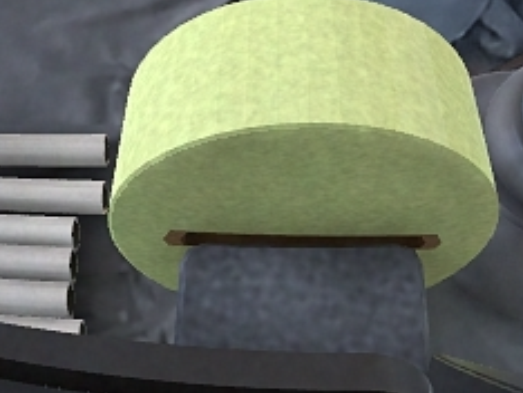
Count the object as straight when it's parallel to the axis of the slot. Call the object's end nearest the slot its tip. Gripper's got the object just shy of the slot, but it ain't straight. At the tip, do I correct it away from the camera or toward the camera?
Away
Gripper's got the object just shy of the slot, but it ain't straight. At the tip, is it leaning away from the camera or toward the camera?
Toward
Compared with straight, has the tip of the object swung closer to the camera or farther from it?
closer
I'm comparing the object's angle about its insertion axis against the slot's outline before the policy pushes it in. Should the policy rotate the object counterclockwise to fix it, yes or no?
No.
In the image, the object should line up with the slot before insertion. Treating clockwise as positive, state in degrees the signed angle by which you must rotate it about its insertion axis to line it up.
+3°
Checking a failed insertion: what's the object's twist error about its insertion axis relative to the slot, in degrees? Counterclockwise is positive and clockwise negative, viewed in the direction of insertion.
3°
